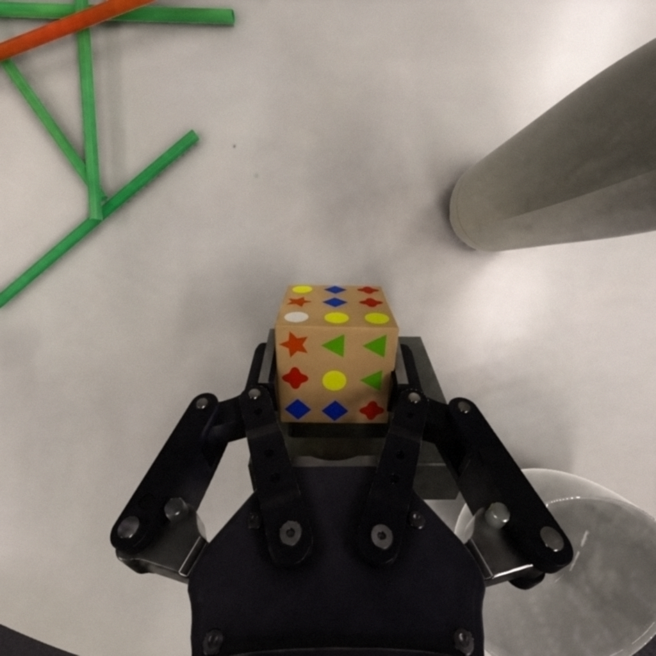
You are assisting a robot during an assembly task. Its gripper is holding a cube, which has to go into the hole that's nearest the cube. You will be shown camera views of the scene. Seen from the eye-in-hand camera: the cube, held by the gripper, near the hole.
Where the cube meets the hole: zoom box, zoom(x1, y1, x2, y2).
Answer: zoom(210, 270, 450, 510)
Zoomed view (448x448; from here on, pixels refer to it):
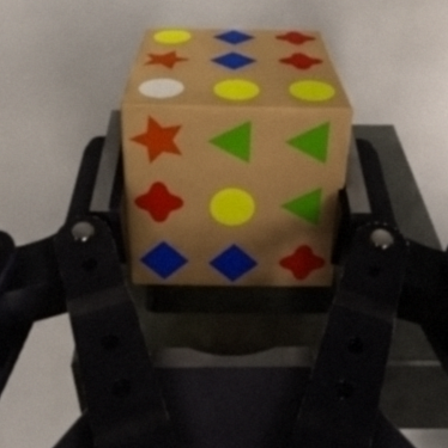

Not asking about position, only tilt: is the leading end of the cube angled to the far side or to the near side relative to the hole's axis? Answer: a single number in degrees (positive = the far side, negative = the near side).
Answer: -9

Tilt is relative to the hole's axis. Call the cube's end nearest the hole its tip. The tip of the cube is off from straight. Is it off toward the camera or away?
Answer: toward

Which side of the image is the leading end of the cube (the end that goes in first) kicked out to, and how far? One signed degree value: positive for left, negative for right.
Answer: -2°

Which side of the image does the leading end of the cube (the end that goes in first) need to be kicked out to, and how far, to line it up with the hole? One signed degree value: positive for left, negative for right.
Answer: 2°

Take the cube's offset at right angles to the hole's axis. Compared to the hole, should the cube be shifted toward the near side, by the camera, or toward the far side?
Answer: Toward the far side, 2.8 mm.

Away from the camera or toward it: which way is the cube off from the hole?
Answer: toward

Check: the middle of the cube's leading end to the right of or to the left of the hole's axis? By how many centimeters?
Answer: Left, 0.30 cm

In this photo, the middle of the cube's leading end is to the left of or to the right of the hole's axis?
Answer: Left

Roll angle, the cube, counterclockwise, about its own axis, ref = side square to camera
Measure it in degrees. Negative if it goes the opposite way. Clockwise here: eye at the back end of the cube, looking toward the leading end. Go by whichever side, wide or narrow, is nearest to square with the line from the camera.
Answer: 1

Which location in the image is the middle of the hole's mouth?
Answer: x=240, y=237

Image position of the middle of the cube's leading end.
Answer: x=231, y=226

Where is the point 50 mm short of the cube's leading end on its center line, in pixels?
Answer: x=232, y=76

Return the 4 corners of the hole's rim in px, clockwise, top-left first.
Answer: x=158, y=177, x=315, y=178, x=343, y=313, x=144, y=313

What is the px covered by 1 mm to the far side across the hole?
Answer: 2.4

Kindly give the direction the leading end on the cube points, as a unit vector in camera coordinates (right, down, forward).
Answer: [0.00, 0.89, 0.45]

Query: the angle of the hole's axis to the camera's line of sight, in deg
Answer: 43°

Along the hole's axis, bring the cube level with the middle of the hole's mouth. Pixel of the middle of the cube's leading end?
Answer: x=230, y=243

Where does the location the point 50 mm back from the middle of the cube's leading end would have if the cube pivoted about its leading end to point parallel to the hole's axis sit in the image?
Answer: x=236, y=90
